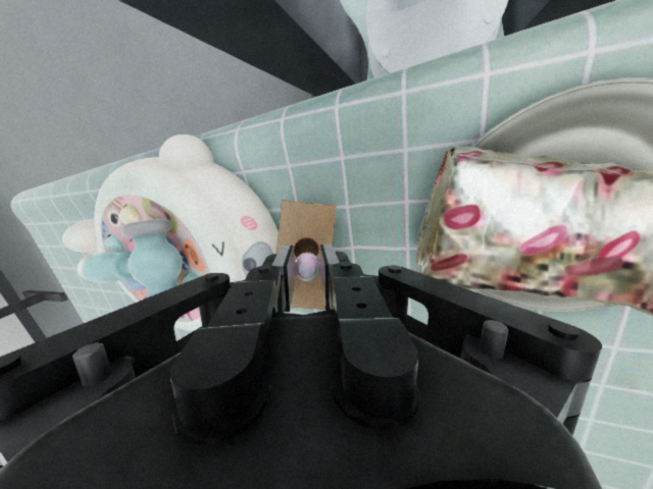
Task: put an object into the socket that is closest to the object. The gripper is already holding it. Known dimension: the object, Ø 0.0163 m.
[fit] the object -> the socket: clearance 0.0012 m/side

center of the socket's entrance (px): [306, 251]
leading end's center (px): [307, 264]
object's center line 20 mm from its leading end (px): [307, 268]
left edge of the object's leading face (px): [294, 264]
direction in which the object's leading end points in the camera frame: [-0.08, -0.01, 1.00]
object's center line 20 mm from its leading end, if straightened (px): [307, 268]
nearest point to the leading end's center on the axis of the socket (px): [306, 252]
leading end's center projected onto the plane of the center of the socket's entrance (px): [307, 262]
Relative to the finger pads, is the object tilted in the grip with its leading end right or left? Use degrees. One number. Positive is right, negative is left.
-1
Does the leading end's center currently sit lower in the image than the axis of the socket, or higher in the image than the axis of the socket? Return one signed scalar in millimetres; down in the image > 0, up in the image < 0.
7.8
